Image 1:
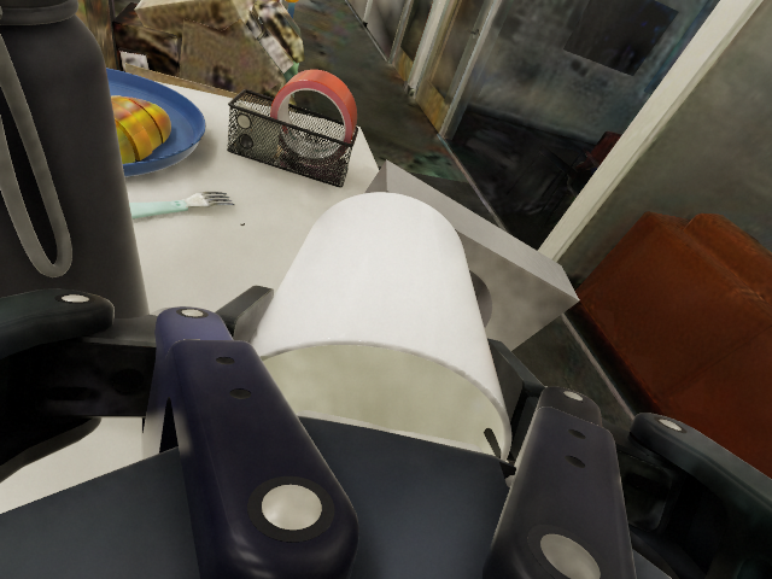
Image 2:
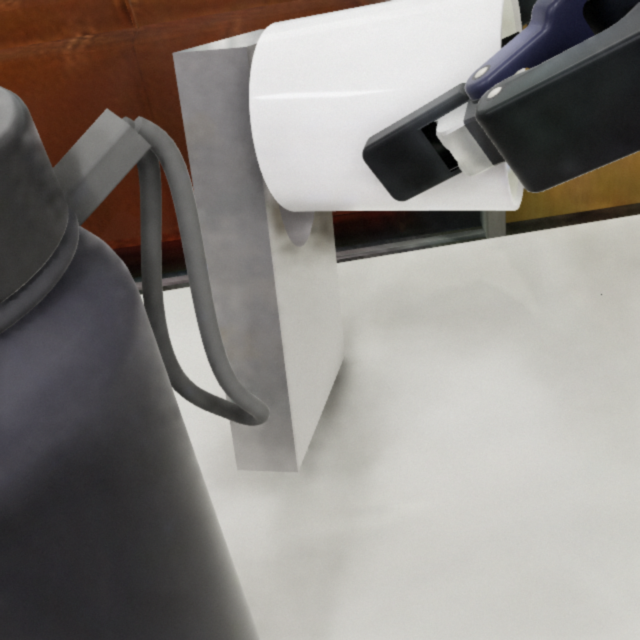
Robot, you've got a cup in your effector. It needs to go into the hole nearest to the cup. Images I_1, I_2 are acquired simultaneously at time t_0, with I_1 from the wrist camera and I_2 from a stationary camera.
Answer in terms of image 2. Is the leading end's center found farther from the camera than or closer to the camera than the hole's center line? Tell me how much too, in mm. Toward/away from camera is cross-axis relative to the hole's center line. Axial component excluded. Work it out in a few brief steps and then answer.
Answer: Image 2: leading end at (286, 119), hole at (297, 159)
Image 1: leading end at (384, 266), hole at (418, 315)
Let g be the gap along the axis, d the offset away from image 2's camera, and s the offset downward in image 2
s ≈ -15.1 mm
In image 2 it looks -2.9 mm out along the axis: 0.97 g + 0.24 d + 0.01 s = -2.9
In image 1 it looks -12.3 mm across the axis (right is positive): 0.65 d - 0.76 s = -12.3
Solving: g = 6.2 mm, d = -36.6 mm
So: closer, 36.6 mm
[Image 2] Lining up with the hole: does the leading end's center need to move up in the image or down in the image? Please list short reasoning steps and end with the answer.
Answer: Leading end at (286, 119), hole at (297, 159)
Gap along the axis ≈ 6.3 mm
Pushed straight in, it lands at (269, 120)
Its miss has a component of 40.5 px up in the image
Scale that way ≈ 2.68 px/mm
Offset = 40.5 / 2.68 = 15.1 mm
So: down
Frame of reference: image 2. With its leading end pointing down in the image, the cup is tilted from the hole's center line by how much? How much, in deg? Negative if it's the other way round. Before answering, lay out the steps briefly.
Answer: Leading end at (286, 119)
30 mm back along its center line: (367, 111)
If it were straight, that would be at (370, 114)
The difference has a component of 2.3 px up in the image
At about 2.98 px/mm, that's 2.3 / 2.98 = 0.8 mm
Its rear end leans asin(0.8 / 30) = 2° that way, so its leading end points down in the image
So: 2
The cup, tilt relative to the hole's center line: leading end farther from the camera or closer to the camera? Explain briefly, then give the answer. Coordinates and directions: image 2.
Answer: If it were straight, the cup would be seen about 75° from end-on
It's seen about 68° from end-on
Its rear end leans 75 - 68 = 7° closer to the camera, so its leading end points farther from the camera
So: farther
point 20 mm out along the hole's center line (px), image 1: (421, 347)
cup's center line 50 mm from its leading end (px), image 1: (372, 356)
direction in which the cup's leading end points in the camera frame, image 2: [-0.94, 0.00, 0.34]
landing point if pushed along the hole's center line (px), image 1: (384, 256)
